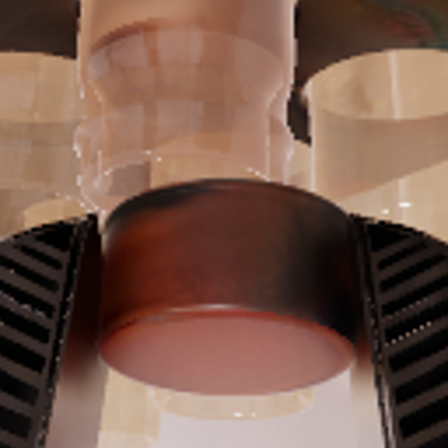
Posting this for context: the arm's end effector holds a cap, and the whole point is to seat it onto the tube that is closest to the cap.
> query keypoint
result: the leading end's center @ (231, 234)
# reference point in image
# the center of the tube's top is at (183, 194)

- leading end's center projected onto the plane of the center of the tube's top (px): (231, 189)
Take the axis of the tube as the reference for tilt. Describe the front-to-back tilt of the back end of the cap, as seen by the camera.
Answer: Leaning toward the camera
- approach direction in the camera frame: [-0.01, -0.84, 0.54]
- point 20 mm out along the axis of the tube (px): (179, 360)
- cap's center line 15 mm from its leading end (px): (227, 359)
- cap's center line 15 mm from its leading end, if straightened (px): (230, 362)
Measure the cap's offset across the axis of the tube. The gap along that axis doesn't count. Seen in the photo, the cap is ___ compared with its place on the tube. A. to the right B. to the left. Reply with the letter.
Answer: A
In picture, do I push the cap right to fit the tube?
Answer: No
